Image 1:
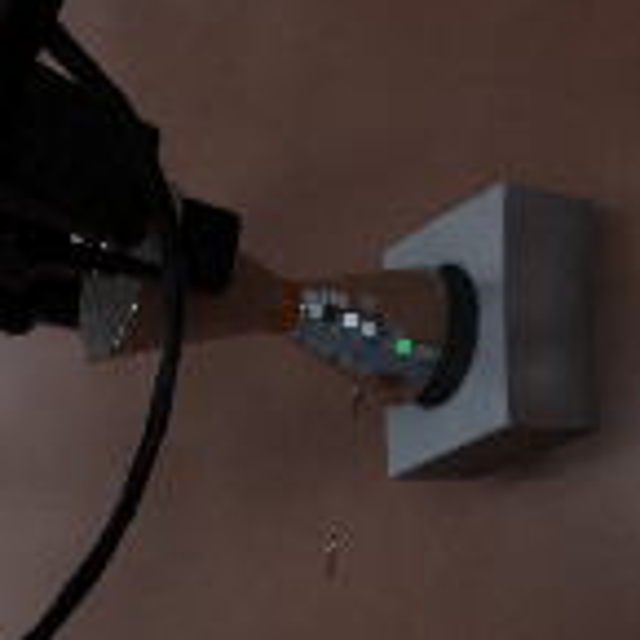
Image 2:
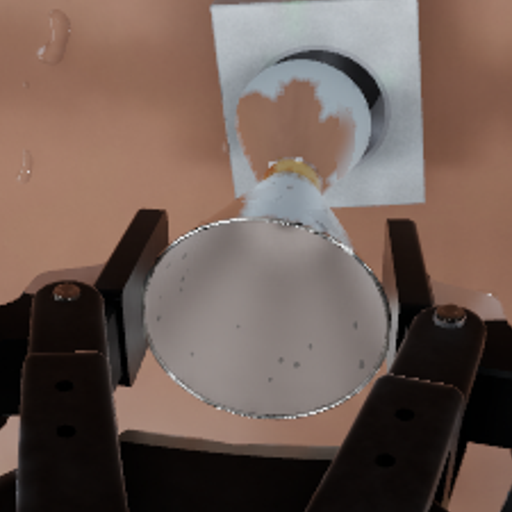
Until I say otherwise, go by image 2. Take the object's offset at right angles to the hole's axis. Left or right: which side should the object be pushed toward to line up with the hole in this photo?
right
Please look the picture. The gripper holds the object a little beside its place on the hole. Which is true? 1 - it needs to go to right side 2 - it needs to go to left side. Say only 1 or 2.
1
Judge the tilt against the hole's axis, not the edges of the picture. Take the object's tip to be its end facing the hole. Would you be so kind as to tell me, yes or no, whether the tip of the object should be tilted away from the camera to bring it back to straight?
No
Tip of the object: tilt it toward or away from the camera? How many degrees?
Toward, 6°
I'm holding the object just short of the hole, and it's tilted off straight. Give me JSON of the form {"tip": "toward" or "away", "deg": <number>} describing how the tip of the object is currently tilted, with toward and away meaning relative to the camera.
{"tip": "away", "deg": 6}
